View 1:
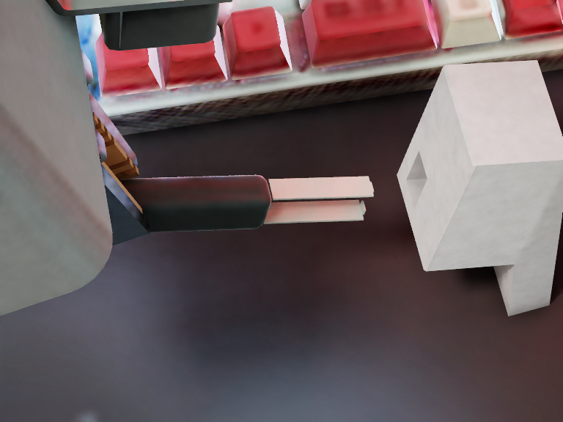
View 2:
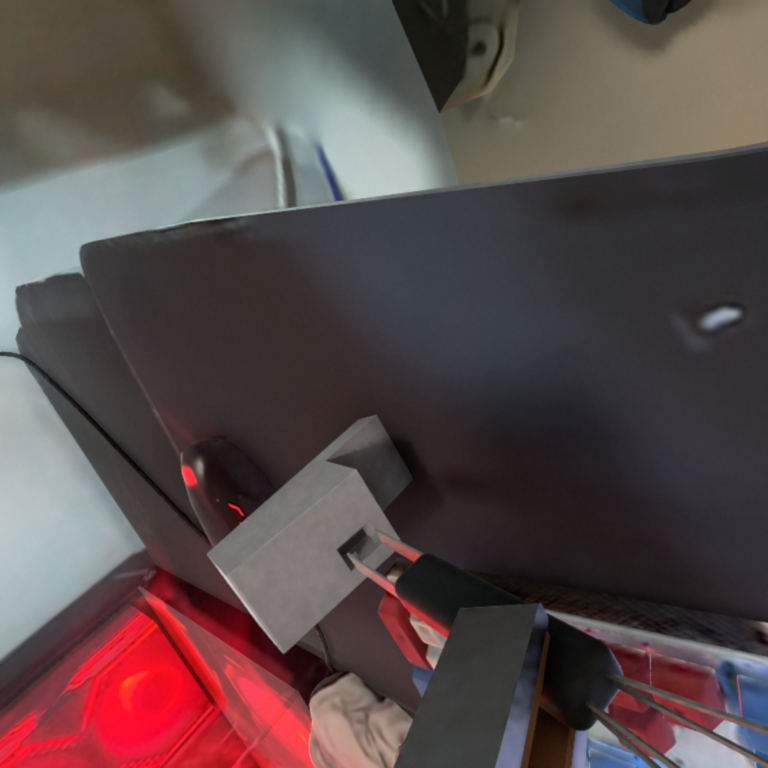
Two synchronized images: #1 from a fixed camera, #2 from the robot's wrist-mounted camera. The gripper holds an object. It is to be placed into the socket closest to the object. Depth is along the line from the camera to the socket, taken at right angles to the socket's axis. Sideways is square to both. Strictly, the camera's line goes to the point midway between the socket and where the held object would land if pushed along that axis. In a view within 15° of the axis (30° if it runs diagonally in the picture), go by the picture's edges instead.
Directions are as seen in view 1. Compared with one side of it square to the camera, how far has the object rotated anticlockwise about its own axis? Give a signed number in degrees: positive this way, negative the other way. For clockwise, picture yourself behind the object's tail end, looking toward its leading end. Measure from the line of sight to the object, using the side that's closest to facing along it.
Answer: +35.5
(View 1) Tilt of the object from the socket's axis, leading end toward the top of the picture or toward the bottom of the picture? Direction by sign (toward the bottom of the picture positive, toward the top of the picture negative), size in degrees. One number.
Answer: +2.0
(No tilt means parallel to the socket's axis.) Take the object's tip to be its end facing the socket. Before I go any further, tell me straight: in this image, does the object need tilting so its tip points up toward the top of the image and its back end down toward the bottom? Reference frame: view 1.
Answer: Yes
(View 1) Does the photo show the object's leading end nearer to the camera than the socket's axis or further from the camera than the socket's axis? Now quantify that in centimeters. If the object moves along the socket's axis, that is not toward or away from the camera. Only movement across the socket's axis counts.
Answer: Nearer, 0.60 cm
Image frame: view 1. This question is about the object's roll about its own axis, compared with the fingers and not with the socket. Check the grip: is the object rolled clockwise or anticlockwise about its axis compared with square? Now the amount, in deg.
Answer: Anticlockwise, 2.6°
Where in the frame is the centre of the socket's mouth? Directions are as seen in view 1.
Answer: (416, 179)
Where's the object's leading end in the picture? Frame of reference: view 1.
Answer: (367, 198)
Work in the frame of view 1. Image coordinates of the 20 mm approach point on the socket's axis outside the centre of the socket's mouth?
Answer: (342, 184)
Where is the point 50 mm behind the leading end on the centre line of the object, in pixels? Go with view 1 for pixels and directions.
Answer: (174, 204)
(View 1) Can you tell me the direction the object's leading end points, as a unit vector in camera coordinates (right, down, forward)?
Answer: [0.96, -0.03, 0.29]
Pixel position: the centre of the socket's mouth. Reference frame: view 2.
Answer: (360, 545)
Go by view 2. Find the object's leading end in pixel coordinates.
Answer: (365, 548)
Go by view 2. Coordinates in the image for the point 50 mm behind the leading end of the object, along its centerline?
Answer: (475, 615)
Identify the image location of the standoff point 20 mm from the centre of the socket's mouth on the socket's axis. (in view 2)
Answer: (392, 562)
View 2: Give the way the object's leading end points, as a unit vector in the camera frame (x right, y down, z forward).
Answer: [-0.47, -0.02, 0.88]
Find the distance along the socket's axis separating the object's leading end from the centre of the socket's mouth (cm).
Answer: 1.54 cm
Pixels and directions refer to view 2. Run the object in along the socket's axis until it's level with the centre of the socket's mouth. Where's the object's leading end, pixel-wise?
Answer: (342, 536)
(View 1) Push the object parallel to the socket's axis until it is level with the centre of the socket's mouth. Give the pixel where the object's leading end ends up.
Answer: (425, 194)
